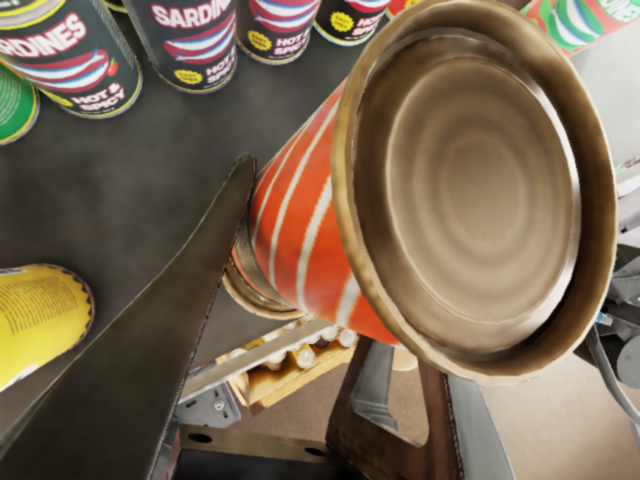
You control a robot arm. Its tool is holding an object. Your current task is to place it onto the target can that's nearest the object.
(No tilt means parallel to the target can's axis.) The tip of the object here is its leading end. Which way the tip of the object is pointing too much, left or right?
It points too much to the left.
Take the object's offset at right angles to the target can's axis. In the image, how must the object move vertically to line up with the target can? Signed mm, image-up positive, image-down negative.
-7.2 mm
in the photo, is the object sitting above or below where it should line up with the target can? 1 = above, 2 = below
1
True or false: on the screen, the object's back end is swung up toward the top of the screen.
True
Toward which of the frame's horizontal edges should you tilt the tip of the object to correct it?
Toward the top edge
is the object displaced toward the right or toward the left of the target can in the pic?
toward the right
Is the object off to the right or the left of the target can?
It's off to the right.
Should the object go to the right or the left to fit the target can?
It should go to the left.
